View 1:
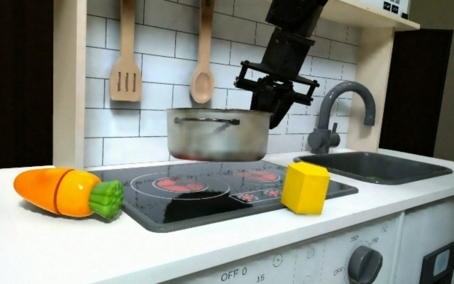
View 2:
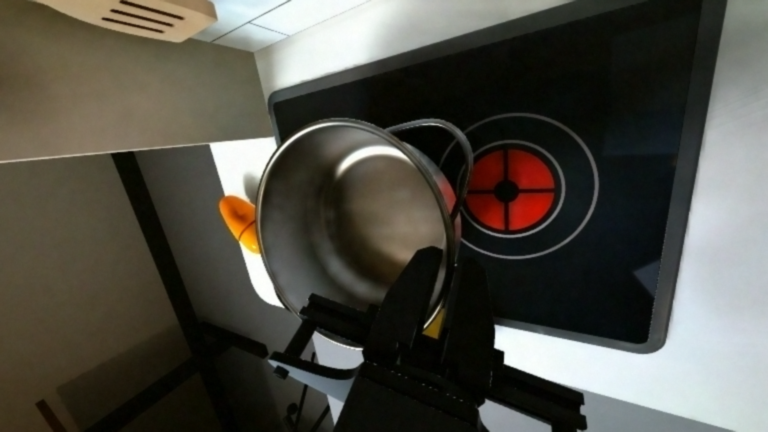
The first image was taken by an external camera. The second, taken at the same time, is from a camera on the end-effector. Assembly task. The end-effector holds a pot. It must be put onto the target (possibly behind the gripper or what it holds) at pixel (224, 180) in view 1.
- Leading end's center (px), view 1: (217, 159)
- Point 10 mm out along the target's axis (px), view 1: (224, 172)
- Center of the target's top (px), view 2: (421, 199)
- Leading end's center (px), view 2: (382, 221)
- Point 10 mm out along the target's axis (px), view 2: (416, 203)
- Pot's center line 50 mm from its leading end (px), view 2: (338, 240)
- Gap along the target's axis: 28.3 mm
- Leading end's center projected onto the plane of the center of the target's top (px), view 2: (400, 209)
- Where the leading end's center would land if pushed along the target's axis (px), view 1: (215, 183)
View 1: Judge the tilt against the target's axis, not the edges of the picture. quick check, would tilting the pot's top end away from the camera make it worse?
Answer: yes
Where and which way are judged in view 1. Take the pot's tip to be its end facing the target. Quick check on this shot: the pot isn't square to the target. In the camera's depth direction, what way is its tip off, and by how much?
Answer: Toward the camera, 7.7°
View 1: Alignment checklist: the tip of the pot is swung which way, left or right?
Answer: right
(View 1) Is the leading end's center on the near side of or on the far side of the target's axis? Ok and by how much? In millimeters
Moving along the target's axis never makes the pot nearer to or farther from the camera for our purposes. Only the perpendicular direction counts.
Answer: Near side, 17.2 mm
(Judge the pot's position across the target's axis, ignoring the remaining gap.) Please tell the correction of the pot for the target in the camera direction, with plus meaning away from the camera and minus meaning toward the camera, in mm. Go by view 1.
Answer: +17.2 mm
